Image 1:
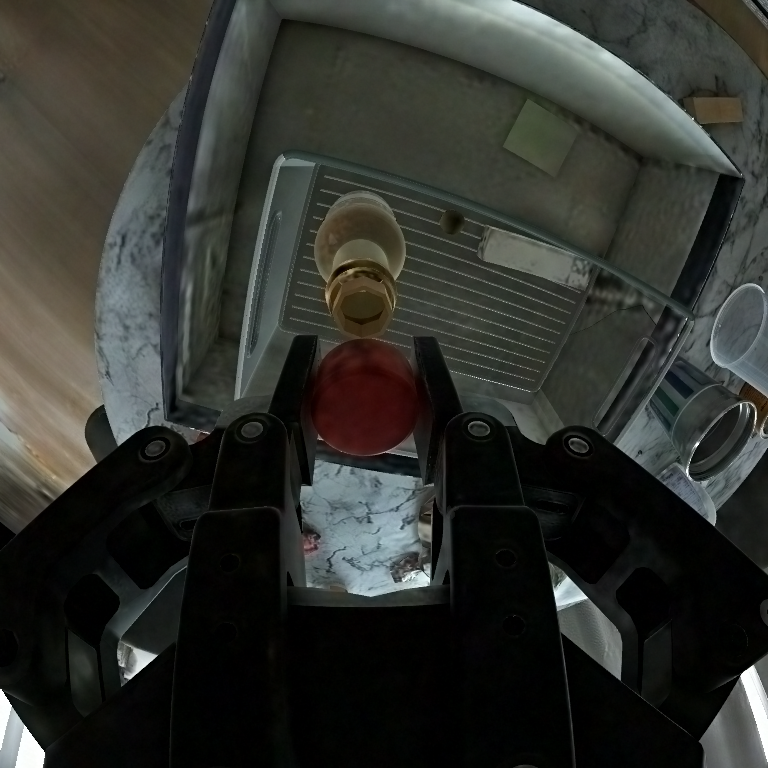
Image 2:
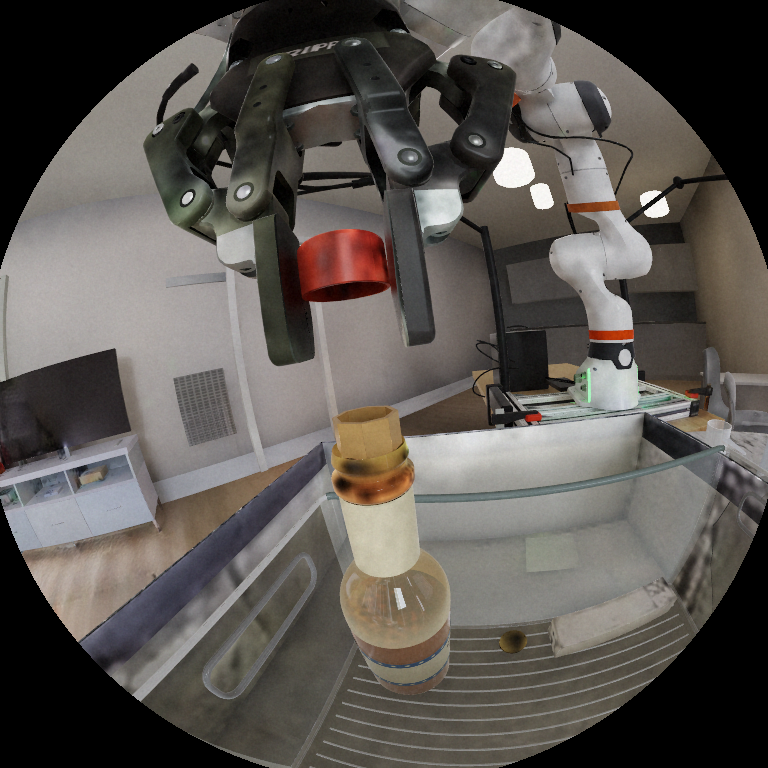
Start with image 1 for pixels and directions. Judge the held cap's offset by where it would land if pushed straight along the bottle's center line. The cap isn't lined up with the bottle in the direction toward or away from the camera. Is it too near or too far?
Too far

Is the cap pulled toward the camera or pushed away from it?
pushed

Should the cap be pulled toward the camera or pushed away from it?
pulled
